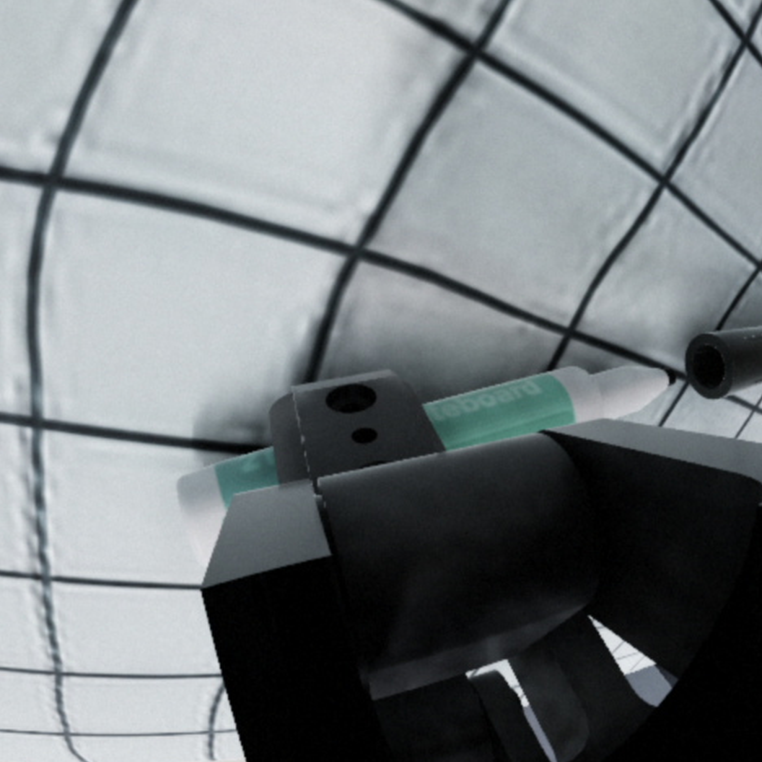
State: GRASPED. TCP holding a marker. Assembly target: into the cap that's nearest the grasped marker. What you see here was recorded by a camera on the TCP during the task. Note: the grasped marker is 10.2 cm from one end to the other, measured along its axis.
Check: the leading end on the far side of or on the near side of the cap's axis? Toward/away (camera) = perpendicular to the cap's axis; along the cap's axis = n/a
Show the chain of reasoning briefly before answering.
Leading end at (670, 376), cap at (708, 366)
Gap along the axis ≈ 9.1 mm
Pushed straight in, it lands at (696, 370)
Its miss has a component of 12.1 px to the far side
Scale that way ≈ 3.02 px/mm
Offset = 12.1 / 3.02 = 4.0 mm
Final answer: far side
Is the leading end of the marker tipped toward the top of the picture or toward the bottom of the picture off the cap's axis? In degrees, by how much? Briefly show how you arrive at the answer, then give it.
Leading end at (670, 376)
50 mm back along its center line: (480, 433)
If it were straight, that would be at (472, 423)
The difference has a component of 11.3 px toward the bottom of the picture
At about 5.55 px/mm, that's 11.3 / 5.55 = 2.0 mm
Its back end leans asin(2.0 / 50) = 2° that way, so its leading end points toward the top of the picture
Final answer: up, 2°
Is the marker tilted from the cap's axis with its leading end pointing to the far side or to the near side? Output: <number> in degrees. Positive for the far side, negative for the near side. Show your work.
If it were straight, the marker would be seen about 46° from end-on
It's seen about 44° from end-on
Its back end leans 46 - 44 = 2° to the near side, so its leading end points to the far side
Final answer: +2
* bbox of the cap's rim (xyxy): [692, 345, 724, 388]
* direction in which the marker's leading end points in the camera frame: [0.85, -0.27, 0.45]
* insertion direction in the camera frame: [0.88, -0.23, 0.40]
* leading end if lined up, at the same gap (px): (681, 372)
